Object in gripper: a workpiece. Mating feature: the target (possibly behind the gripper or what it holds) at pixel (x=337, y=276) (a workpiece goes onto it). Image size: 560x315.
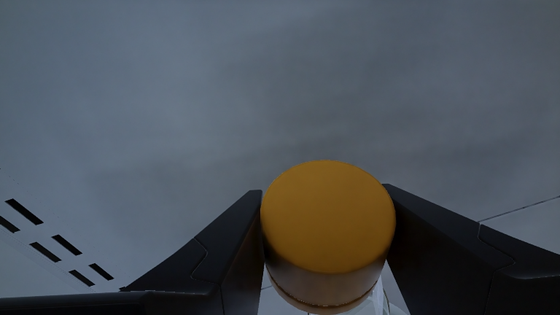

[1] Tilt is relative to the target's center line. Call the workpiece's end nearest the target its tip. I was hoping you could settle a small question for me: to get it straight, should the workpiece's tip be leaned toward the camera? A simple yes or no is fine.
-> Yes
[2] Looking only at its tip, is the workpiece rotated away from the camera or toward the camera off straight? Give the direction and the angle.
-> Away from the camera, 6.5°
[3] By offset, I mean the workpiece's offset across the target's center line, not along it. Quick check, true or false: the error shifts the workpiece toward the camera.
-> True
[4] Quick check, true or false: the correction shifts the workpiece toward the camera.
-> False
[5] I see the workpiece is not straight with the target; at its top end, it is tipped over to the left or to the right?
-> It is tipped to the right.
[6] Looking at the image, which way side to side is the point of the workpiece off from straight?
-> Left
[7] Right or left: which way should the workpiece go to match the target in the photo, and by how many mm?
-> Right, 2.6 mm
